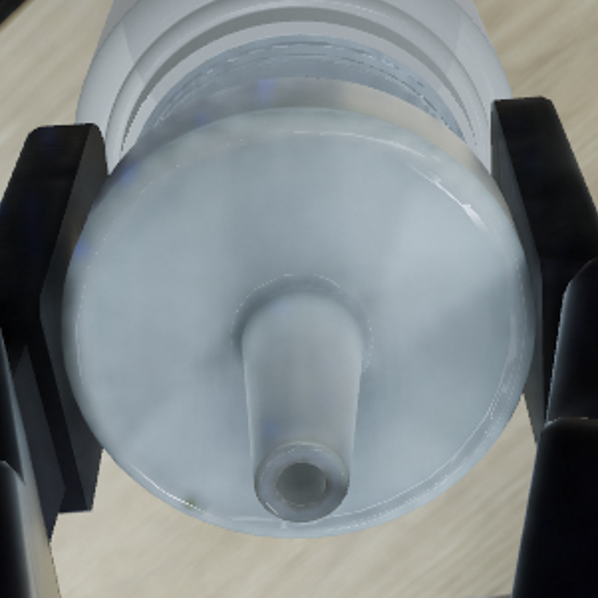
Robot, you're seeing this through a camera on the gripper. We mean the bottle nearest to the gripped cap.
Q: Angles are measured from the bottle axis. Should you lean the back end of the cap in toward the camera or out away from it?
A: away

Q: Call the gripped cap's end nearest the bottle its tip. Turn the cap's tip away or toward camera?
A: toward
